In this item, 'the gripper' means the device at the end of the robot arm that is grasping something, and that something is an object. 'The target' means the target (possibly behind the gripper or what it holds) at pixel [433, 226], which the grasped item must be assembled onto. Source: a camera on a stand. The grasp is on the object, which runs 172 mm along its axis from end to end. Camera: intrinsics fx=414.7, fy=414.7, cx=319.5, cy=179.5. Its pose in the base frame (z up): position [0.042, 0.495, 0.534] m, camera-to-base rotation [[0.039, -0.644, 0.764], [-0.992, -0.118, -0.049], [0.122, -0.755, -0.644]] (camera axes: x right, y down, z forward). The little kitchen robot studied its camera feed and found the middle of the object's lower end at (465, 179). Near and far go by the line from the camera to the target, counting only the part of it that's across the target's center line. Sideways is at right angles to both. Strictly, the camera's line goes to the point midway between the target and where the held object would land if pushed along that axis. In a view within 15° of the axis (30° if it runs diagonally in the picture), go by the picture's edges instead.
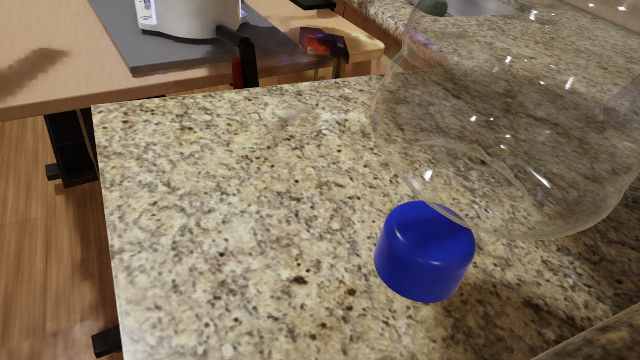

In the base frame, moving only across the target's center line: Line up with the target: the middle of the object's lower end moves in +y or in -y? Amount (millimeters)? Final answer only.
2 mm +y
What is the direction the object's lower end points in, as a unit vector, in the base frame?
[-0.11, 0.17, -0.98]
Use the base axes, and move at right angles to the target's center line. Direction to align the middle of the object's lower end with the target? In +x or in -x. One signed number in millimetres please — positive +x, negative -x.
2
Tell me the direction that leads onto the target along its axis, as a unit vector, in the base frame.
[0.00, 0.00, -1.00]
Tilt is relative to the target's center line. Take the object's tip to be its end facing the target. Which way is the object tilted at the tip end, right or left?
Left
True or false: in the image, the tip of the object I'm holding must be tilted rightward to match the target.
True
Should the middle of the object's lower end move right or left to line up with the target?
left
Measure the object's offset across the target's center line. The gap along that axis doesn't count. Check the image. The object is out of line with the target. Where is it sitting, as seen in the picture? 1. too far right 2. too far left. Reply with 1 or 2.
1
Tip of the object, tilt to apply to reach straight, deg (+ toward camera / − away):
-10°
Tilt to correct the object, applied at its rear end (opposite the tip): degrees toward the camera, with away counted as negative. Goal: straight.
10°
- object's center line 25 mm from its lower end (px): (512, 102)
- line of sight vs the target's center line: 48°
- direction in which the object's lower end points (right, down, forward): [-0.30, 0.79, 0.53]
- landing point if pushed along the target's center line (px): (441, 231)
